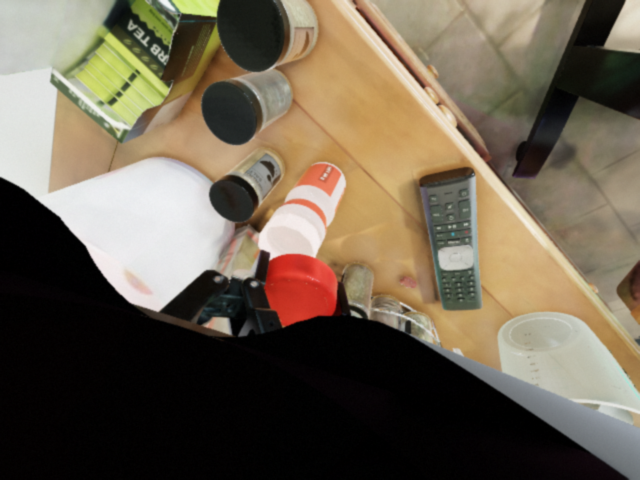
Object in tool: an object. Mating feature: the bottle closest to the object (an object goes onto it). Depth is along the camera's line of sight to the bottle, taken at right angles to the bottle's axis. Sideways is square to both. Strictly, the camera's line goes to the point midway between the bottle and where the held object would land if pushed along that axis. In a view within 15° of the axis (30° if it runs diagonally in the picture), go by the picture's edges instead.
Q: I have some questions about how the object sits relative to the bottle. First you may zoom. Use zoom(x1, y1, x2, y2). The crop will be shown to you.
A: zoom(230, 210, 390, 370)
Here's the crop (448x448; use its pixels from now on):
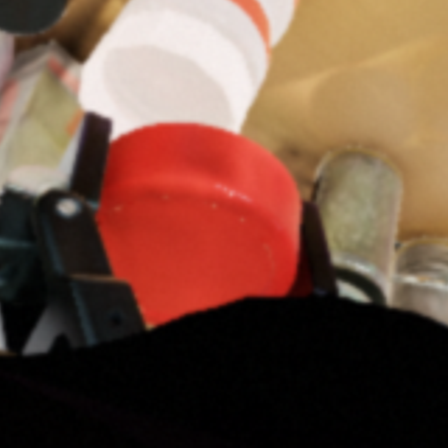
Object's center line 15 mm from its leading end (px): x=183, y=250
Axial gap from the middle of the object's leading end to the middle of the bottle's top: 30.5 mm
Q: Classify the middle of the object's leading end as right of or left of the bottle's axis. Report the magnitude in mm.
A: Right, 18.9 mm
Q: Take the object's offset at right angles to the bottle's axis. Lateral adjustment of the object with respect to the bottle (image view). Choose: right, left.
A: Left
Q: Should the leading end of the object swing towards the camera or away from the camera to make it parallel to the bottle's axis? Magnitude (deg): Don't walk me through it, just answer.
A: Towards, 4.3°
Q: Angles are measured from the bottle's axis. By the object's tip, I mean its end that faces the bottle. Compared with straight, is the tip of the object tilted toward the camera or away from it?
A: The tip is tilted 4.3° away from the camera.
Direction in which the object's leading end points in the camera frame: [0.08, -0.60, 0.80]
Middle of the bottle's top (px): x=157, y=110
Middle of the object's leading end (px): x=191, y=204
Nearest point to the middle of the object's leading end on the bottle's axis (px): x=118, y=184
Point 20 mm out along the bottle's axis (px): x=132, y=157
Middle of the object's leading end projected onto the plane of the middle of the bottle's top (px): x=224, y=126
